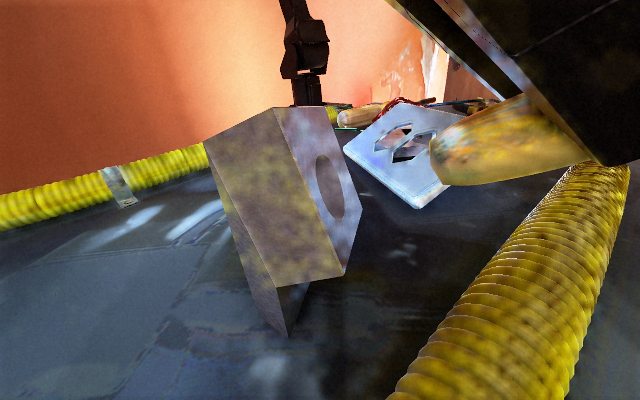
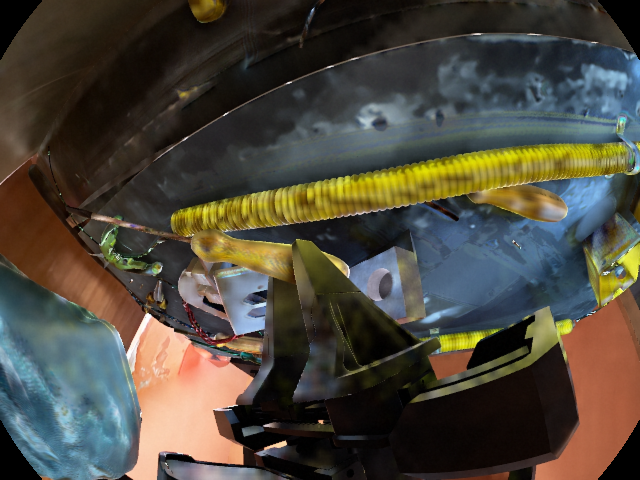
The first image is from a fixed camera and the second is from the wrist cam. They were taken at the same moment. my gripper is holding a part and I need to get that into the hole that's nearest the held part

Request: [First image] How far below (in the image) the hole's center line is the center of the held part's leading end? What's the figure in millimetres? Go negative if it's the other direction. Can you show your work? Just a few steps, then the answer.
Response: Leading end at (430, 164), hole at (331, 186)
Gap along the axis ≈ 29.2 mm
Pushed straight in, it lands at (336, 193)
Its miss has a component of 8.2 px toward the bottom of the picture
Scale that way ≈ 3.11 px/mm
Offset = 8.2 / 3.11 = 2.6 mm
Answer: +2.6

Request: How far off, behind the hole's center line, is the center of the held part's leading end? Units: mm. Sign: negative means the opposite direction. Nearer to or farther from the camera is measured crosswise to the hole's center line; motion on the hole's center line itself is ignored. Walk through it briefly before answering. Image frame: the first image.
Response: The first image: leading end at (430, 164), hole at (331, 186)
The second image: leading end at (344, 274), hole at (379, 284)
Let g be the gap along the axis, d the offset away from the first image's camera, and s the offset downward in the first image
s ≈ 2.6 mm
In the first image it looks 28.5 mm out along the axis: 0.95 g + 0.31 d - 0.01 s = 28.5
In the second image it looks 21.5 mm out along the axis: 0.67 g + 0.73 d + 0.14 s = 21.5
Solving: g = 29.4 mm, d = 2.0 mm
Answer: +2.0
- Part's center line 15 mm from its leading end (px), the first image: (490, 145)
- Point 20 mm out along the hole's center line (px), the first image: (394, 166)
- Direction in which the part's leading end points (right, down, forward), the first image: [-0.89, 0.28, 0.36]
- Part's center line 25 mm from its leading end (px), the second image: (308, 267)
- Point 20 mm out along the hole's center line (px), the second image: (357, 280)
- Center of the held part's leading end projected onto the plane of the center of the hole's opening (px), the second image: (376, 280)

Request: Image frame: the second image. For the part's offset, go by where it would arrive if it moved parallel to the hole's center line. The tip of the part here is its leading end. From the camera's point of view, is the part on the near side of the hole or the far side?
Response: The far side.

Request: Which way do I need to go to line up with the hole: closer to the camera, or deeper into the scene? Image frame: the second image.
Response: Closer to the camera.
